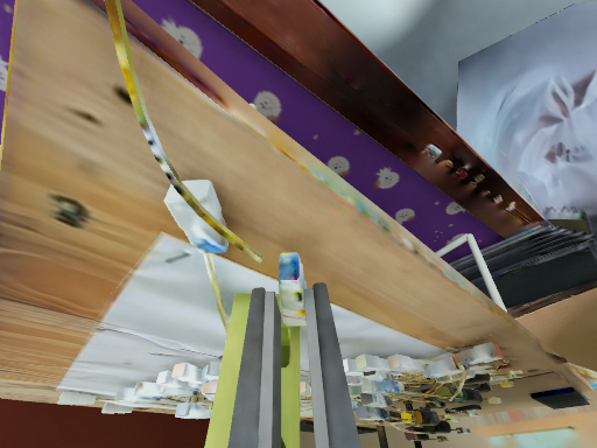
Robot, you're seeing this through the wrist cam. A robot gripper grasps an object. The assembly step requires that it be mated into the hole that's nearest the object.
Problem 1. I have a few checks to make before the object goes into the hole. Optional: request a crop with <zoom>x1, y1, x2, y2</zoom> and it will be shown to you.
<zoom>190, 240, 350, 400</zoom>
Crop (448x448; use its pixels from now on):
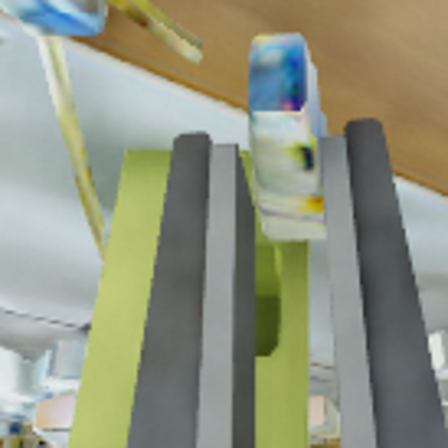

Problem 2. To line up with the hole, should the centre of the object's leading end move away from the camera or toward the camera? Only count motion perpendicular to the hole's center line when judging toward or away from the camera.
toward

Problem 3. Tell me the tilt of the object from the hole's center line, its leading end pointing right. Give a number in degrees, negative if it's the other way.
3.3

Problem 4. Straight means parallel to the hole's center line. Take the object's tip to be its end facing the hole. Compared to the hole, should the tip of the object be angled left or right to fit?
Left.

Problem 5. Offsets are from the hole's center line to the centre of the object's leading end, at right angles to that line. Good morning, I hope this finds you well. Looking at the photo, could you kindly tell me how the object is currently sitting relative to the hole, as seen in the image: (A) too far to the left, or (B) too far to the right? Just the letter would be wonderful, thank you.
B

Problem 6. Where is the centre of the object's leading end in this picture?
[298, 199]

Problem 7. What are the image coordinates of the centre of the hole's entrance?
[235, 296]

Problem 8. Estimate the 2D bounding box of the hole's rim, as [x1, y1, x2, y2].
[183, 243, 282, 356]

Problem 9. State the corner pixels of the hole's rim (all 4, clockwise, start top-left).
[196, 243], [282, 243], [278, 356], [183, 355]

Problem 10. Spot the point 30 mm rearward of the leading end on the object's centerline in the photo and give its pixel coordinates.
[278, 74]

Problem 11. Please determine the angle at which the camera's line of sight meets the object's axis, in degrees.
25.0 degrees

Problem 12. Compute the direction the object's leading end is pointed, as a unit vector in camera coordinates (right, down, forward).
[0.07, 0.68, 0.73]

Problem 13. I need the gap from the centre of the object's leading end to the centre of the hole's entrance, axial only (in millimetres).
19 mm

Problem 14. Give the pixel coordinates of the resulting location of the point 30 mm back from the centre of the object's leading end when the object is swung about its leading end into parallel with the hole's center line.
[294, 71]

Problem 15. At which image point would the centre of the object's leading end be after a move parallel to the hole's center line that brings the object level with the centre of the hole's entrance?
[300, 256]
